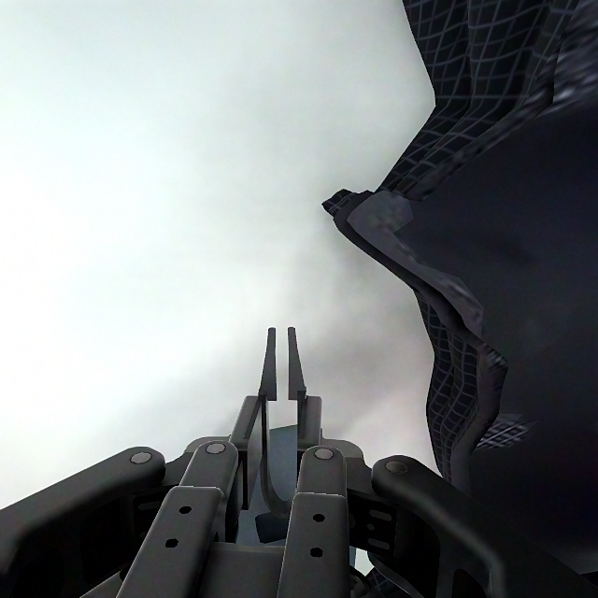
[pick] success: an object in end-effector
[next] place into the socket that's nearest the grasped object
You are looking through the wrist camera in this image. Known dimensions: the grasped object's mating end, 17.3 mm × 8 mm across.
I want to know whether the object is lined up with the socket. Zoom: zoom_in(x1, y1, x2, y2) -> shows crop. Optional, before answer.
zoom_in(140, 320, 410, 590)
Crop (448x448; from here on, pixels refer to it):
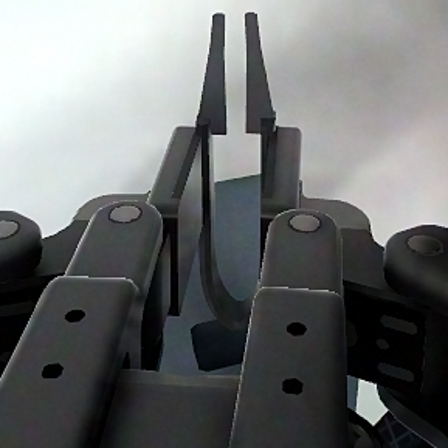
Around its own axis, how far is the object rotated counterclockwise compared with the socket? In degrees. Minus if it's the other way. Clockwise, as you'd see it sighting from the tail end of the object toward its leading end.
-19.7
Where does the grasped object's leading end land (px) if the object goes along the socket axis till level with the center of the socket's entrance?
(238, 339)
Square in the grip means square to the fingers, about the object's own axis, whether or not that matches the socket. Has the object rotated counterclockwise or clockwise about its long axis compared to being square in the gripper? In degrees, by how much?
clockwise, 0.6 degrees
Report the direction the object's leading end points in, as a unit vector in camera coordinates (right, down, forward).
[0.00, 0.96, 0.27]
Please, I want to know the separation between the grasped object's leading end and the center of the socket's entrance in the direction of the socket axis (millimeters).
6 mm
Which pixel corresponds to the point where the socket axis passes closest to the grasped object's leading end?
(239, 319)
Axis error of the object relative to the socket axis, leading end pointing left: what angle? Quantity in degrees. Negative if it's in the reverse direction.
-0.4
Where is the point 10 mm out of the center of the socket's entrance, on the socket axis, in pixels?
(239, 308)
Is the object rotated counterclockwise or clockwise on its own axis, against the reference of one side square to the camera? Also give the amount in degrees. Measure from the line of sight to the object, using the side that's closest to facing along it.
clockwise, 6.2 degrees
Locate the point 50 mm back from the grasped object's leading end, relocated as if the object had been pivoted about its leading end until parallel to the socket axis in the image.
(237, 152)
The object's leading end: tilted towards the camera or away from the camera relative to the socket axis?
towards
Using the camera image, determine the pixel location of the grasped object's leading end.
(238, 320)
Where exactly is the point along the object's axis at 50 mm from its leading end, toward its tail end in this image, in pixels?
(236, 130)
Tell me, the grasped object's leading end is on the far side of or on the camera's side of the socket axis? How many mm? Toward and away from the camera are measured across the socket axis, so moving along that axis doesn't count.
0 mm
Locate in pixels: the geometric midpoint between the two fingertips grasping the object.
(237, 168)
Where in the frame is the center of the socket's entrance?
(239, 338)
